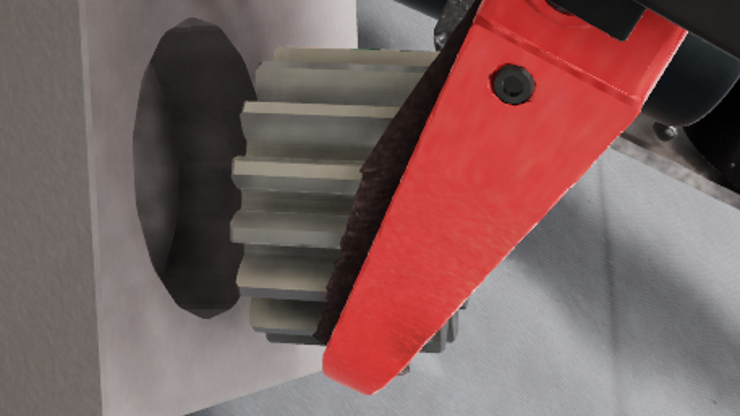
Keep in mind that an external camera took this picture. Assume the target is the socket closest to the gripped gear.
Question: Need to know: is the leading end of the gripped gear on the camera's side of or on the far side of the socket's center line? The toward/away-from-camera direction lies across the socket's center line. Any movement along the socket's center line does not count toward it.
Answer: Far side

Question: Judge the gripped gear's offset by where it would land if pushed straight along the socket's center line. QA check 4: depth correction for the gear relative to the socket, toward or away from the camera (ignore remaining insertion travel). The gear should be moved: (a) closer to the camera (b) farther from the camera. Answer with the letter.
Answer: a

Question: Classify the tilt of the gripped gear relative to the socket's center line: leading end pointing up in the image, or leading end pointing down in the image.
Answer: Up

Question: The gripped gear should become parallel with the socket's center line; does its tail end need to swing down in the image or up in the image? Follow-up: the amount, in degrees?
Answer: Up, 4°

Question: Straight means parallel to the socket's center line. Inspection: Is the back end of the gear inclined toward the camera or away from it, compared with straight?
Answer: The back end is inclined 7° away from the camera.

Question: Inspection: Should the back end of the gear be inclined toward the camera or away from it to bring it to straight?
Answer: The back end should be inclined 7° toward the camera.

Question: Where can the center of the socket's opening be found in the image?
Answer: (205,169)

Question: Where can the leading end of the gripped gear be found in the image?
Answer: (277,195)

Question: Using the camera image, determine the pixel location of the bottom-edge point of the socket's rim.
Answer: (212,318)

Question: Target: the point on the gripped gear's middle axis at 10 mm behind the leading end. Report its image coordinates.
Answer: (344,198)

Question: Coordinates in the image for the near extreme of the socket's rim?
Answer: (132,170)

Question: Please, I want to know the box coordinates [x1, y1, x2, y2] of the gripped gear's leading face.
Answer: [229, 46, 318, 340]

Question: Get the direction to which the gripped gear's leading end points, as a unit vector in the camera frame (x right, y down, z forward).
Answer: [-0.98, -0.06, 0.21]

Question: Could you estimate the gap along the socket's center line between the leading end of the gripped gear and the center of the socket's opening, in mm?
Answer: 9.7 mm

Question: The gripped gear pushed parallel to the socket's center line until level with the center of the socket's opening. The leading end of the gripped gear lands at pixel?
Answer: (216,197)

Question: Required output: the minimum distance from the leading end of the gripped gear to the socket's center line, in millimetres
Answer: 5.0 mm
